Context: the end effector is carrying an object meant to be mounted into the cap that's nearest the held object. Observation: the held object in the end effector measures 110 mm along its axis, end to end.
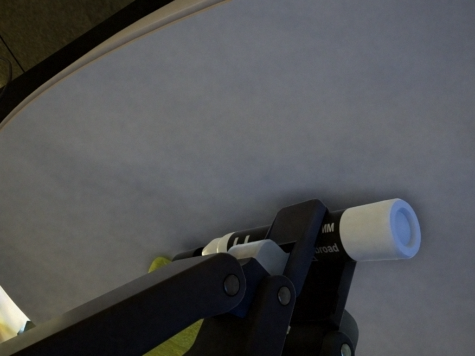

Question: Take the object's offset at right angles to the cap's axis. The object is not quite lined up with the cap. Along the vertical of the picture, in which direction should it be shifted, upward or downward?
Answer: Downward
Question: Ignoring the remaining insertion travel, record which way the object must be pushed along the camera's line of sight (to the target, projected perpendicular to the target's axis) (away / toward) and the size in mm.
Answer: Away, 2 mm
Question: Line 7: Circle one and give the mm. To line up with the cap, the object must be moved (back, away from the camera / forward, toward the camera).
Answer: Back, away from the camera, 2 mm
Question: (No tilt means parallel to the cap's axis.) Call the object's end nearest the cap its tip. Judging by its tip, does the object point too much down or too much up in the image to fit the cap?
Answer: up
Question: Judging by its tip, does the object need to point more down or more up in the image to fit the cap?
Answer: down
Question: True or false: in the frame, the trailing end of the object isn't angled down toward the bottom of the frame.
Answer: False
